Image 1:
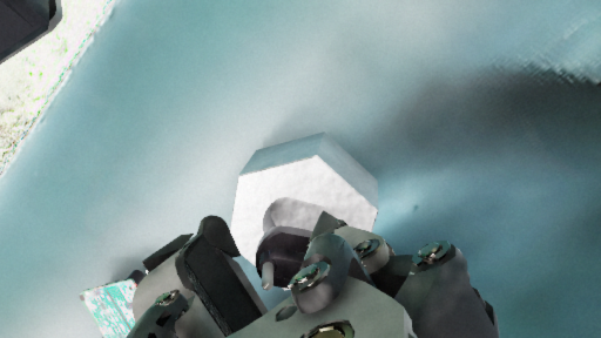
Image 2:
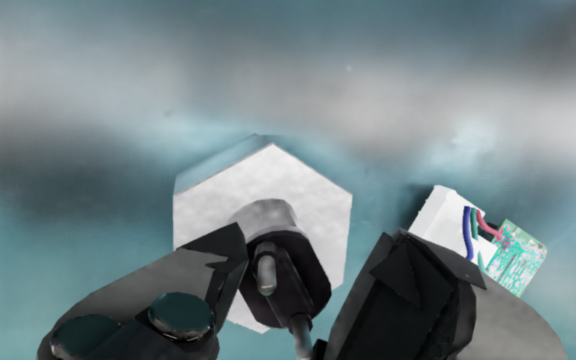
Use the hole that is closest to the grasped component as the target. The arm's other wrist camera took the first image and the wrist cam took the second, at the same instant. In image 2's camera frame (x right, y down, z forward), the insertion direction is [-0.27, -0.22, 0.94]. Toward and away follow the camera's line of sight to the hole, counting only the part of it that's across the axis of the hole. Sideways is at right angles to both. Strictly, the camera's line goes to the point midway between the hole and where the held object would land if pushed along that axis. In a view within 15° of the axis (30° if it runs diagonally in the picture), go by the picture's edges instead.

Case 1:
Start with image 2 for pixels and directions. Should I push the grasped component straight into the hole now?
No. Tilt the grasped component's back end 9° right and 10° away from the camera, pivoting on its leading end. Then push it straight in.
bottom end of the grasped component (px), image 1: x=292, y=254
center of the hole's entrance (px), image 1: x=299, y=228
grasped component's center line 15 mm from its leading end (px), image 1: x=293, y=272
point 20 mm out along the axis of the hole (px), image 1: x=291, y=253
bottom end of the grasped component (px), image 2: x=281, y=271
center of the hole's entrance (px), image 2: x=267, y=244
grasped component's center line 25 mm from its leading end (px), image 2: x=286, y=319
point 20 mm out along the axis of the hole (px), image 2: x=281, y=272
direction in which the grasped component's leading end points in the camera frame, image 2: [-0.06, -0.15, 0.99]
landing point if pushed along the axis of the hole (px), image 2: x=267, y=244
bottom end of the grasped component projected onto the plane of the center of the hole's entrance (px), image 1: x=299, y=228
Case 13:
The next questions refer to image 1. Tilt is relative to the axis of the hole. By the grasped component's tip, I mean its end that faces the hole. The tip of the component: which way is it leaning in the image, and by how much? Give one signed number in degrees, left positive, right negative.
9°
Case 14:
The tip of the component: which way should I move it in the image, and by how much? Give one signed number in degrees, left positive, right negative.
-9°
